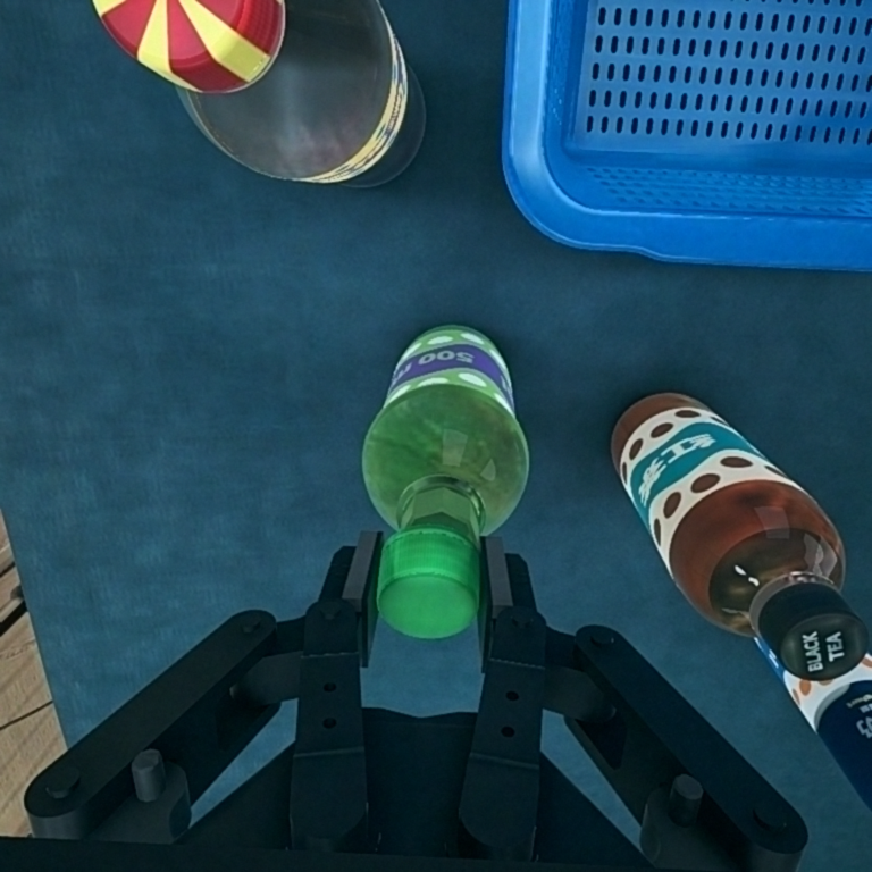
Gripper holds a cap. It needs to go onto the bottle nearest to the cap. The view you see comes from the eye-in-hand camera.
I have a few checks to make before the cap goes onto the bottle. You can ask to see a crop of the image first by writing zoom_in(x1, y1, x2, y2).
zoom_in(350, 480, 500, 630)
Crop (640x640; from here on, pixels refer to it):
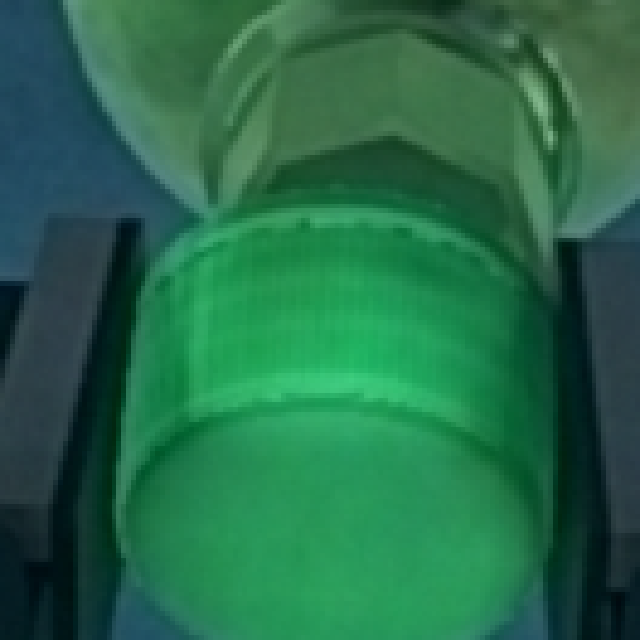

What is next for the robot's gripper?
Tilt the cap's tail end 14.1 degrees towards the camera, pivoting on its leading end. Move the cap 0.2 cm right and 0.4 cm towards the camera. Then push it straight on.

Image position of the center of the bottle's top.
(379, 270)

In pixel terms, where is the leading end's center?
(345, 342)

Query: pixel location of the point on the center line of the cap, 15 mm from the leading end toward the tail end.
(334, 505)

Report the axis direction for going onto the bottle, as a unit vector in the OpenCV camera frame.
[0.05, -0.35, 0.93]

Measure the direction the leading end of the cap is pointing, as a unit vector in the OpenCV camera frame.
[0.04, -0.57, 0.82]

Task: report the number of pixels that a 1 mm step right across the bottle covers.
13.8

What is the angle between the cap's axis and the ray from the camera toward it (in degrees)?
46.0 degrees

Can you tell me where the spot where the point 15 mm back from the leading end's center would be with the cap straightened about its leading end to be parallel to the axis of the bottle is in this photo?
(333, 463)
